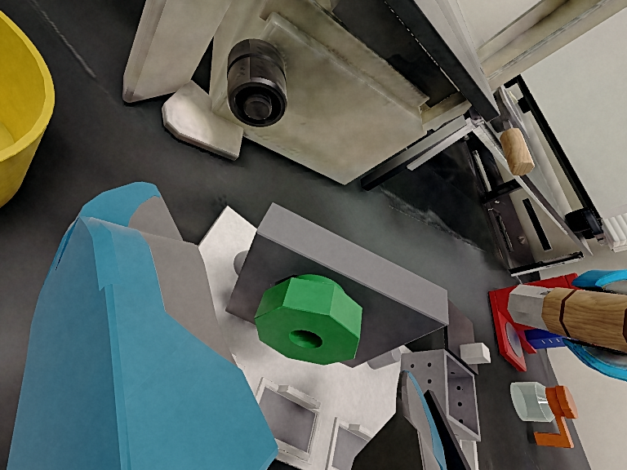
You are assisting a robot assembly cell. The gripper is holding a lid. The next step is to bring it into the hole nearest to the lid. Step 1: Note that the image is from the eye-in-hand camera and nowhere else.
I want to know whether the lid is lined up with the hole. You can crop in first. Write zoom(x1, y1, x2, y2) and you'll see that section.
zoom(250, 150, 470, 370)
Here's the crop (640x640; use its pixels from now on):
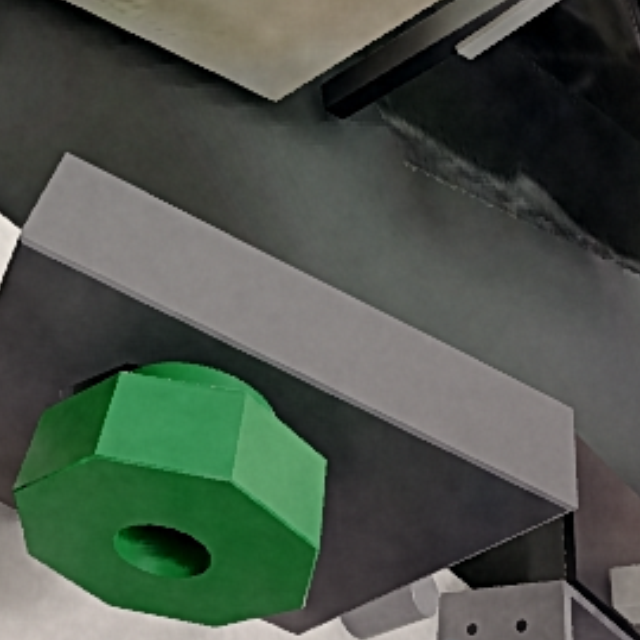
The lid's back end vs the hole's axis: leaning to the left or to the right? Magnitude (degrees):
4° right
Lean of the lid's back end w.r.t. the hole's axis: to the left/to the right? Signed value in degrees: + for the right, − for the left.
4
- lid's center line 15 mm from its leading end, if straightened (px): x=165, y=503
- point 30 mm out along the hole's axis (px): x=132, y=614
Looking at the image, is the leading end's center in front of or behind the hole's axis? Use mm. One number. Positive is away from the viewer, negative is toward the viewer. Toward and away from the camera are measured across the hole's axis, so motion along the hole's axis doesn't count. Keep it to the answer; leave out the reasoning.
-18.3
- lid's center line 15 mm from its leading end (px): x=173, y=501
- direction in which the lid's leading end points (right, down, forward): [0.19, -0.66, 0.73]
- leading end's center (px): x=191, y=419
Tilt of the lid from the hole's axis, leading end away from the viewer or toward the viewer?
away
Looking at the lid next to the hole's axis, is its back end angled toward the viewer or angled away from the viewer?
toward
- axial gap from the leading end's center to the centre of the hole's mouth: 4.4 mm
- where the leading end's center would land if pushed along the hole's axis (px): x=199, y=396
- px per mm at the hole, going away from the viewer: 2.7
